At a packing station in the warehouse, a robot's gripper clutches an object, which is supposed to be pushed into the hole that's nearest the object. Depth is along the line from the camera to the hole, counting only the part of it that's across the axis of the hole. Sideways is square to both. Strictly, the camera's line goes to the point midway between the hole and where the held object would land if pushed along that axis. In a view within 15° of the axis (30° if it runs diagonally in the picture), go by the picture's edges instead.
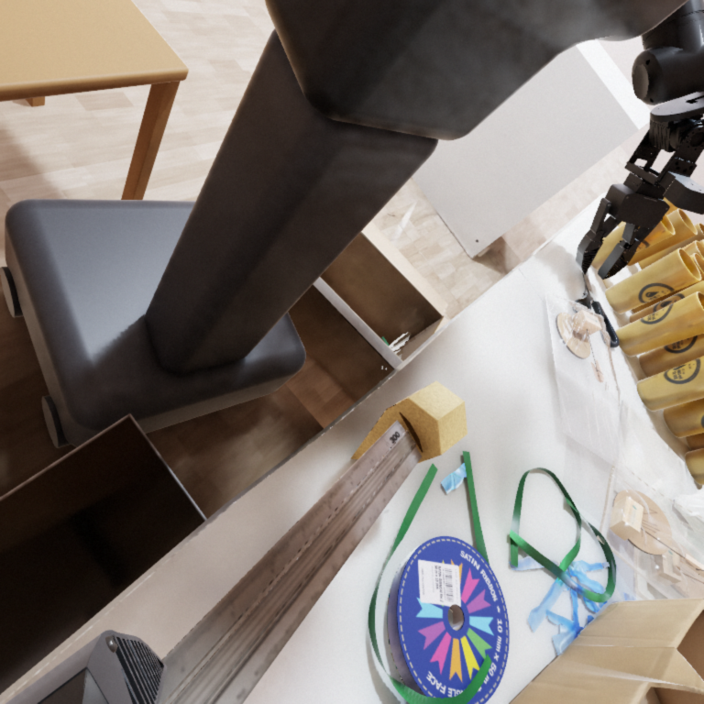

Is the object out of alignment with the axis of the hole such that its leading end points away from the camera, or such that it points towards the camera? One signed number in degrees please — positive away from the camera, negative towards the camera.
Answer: +15
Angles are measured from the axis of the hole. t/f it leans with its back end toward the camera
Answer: true
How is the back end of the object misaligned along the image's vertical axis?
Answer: Tilted down
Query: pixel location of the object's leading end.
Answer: (410, 438)
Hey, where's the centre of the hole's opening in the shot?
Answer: (412, 431)
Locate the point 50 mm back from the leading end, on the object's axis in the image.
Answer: (382, 471)
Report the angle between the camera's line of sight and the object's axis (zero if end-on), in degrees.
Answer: 33°
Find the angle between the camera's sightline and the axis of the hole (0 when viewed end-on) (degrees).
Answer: 46°
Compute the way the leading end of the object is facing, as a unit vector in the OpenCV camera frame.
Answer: [0.46, -0.25, 0.85]
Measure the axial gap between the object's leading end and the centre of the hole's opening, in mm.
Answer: 4.7 mm
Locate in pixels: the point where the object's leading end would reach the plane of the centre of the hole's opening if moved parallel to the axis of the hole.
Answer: (414, 435)
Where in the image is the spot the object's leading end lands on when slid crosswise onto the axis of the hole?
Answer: (408, 434)
